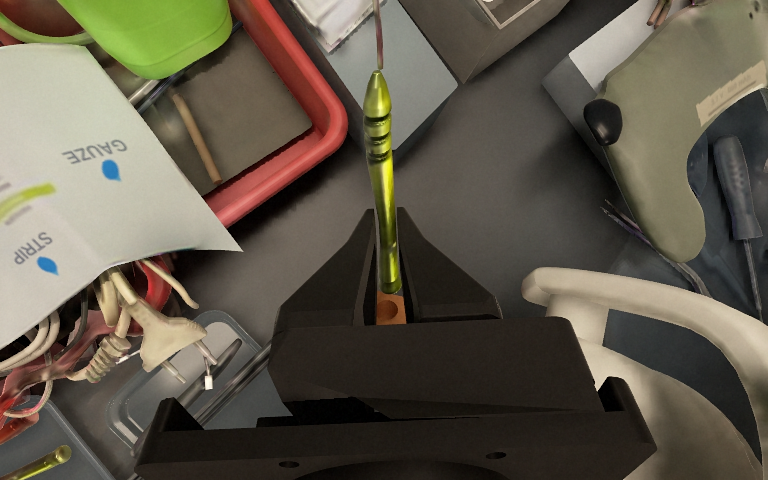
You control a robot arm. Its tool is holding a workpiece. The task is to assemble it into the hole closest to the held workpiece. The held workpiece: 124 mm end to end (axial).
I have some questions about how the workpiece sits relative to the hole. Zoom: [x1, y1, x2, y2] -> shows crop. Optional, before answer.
[330, 210, 460, 340]
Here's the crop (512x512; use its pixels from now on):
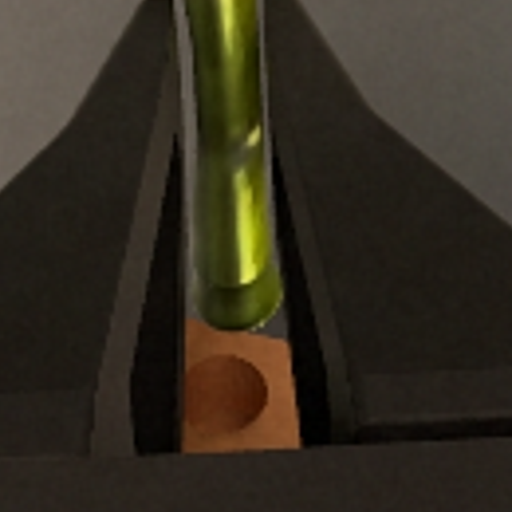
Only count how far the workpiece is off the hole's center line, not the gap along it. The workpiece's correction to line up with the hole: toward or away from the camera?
Away
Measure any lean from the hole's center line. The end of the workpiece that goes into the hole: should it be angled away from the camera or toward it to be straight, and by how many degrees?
Away from the camera, 4°
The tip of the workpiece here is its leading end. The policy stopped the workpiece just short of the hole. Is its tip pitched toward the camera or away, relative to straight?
Its tip is pitched toward the camera.
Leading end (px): [236, 302]
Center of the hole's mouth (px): [221, 393]
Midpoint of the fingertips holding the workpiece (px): [220, 35]
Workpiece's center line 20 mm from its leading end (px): [226, 183]
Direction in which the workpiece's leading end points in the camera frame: [0.06, 0.73, 0.68]
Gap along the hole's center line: 22 mm
